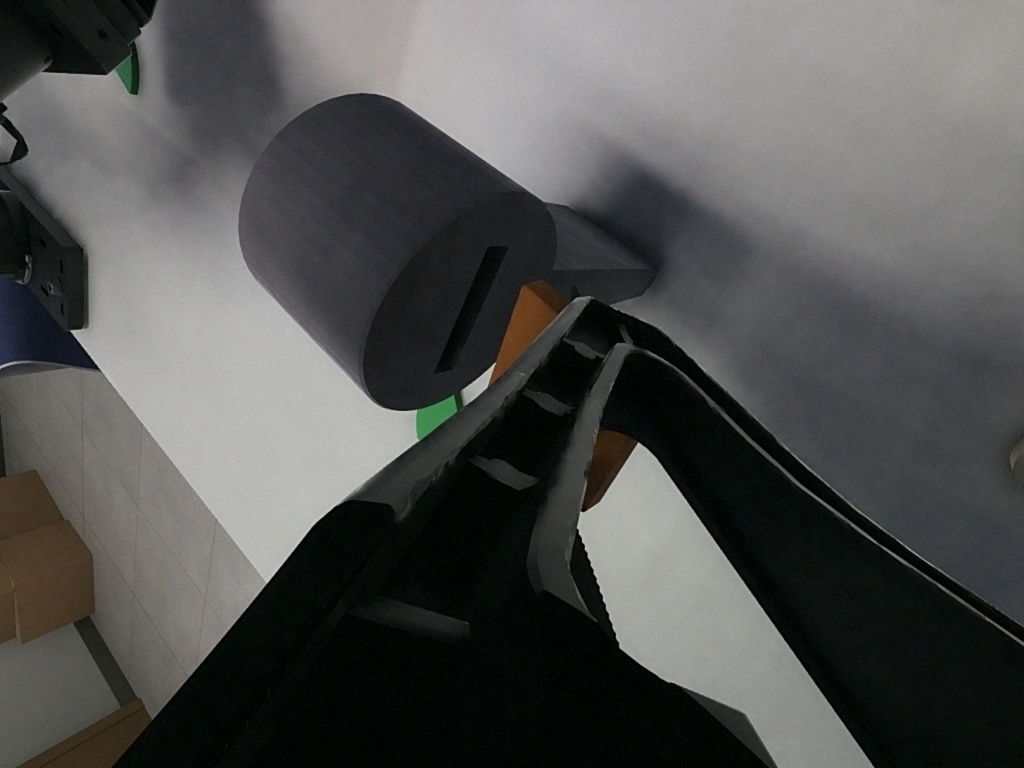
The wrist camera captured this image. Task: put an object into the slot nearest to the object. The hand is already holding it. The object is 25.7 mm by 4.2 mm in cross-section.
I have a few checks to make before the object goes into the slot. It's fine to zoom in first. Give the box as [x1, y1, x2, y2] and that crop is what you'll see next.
[400, 160, 800, 560]
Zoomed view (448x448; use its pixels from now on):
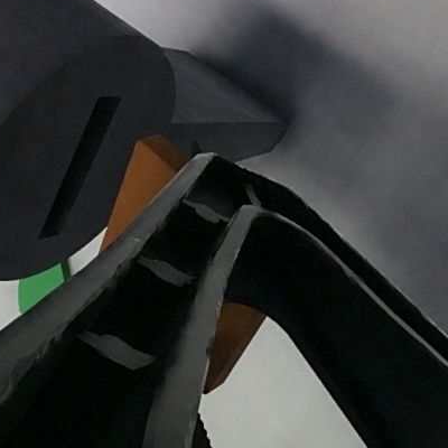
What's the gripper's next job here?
Tilt the object's rear end 3 degrees up in the image and 4 degrees away from the camera, pivoting on its leading end. Roll it 12 degrees clockwise, as seen from its rear end. Move the object 0.7 cm away from the camera. Then push it straight in.
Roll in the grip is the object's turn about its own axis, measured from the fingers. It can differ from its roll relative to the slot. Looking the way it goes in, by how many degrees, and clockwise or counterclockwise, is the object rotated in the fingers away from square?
It's rotated 11° counterclockwise away from square.
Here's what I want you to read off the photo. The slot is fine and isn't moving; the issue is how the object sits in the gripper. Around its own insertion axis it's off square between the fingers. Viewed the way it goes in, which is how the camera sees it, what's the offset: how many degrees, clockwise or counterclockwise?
11 degrees counterclockwise
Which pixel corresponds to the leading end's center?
(121, 208)
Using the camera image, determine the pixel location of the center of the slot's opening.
(77, 171)
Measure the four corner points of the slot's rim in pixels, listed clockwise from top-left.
(98, 96), (122, 96), (60, 234), (36, 240)
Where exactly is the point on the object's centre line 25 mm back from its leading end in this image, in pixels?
(247, 330)
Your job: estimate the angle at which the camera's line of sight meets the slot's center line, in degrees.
60 degrees
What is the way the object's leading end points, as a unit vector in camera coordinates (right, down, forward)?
[-0.64, -0.64, 0.43]
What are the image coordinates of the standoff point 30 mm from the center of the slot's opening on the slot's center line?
(217, 291)
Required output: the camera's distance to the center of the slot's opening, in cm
10.4 cm
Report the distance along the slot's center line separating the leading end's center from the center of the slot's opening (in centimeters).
1.3 cm
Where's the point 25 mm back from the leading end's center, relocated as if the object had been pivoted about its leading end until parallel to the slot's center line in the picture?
(256, 323)
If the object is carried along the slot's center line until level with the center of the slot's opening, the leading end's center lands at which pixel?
(61, 156)
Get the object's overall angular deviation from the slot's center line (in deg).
5 degrees
